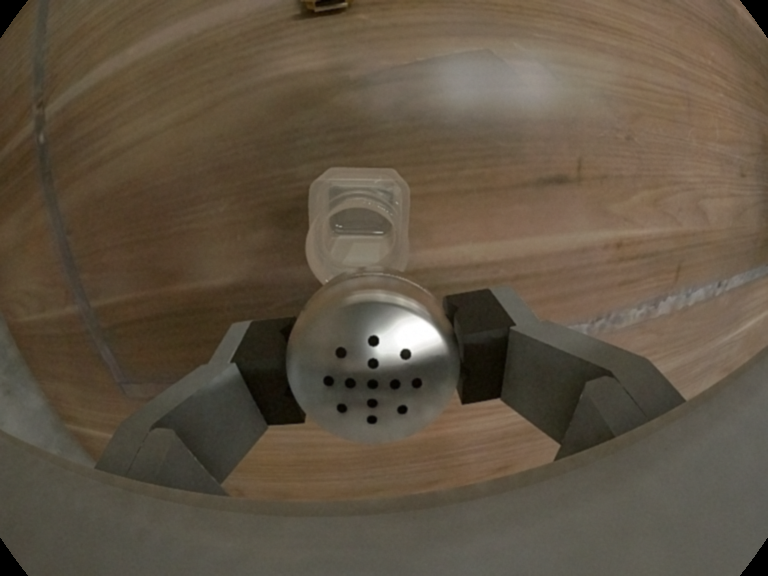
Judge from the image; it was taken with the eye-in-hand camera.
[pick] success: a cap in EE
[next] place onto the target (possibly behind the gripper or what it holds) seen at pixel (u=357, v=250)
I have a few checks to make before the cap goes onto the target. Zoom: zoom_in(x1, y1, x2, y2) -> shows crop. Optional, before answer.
zoom_in(240, 70, 650, 480)
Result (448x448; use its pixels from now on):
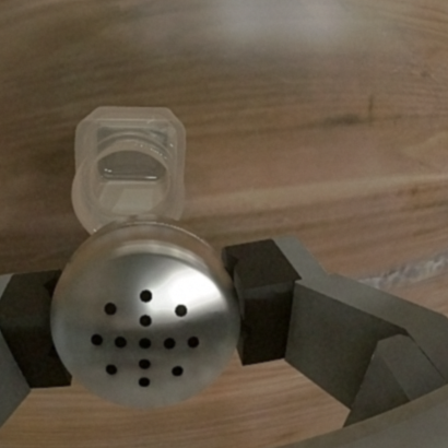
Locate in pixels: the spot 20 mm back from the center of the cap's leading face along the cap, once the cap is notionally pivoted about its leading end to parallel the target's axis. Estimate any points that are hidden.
(150, 363)
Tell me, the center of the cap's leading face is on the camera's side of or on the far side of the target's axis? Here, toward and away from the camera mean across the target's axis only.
far side
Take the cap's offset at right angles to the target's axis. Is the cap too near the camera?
No
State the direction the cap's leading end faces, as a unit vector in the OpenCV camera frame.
[-0.02, -0.16, 0.99]
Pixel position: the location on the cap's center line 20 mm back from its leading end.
(145, 336)
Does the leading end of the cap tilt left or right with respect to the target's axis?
right
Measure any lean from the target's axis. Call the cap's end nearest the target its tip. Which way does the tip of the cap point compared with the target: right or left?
Right
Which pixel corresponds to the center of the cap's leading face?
(146, 294)
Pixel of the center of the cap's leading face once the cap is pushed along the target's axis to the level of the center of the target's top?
(143, 239)
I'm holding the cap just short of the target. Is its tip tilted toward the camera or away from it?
Away from the camera.
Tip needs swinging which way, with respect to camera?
Toward the camera.
